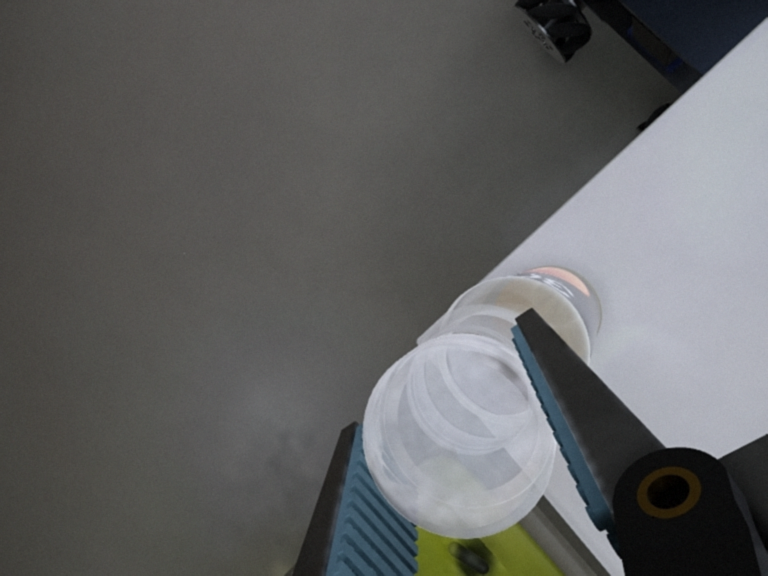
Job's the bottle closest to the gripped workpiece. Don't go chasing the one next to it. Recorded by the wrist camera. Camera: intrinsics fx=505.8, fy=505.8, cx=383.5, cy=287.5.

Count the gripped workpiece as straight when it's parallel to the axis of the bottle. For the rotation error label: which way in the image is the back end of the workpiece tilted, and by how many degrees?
Right, 8°
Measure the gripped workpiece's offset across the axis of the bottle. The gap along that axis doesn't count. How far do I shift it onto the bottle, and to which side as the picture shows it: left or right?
2.3 mm to the left
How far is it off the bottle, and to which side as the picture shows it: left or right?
2.3 mm to the right
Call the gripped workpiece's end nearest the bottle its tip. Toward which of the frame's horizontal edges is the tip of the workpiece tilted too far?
Toward the bottom edge
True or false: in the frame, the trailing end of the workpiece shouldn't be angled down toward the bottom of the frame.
False
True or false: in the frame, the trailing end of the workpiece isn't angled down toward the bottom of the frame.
True
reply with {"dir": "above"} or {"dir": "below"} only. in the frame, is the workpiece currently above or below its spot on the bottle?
{"dir": "below"}
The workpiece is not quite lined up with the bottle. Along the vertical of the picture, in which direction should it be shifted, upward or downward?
Upward
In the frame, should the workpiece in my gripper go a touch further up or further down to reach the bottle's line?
up
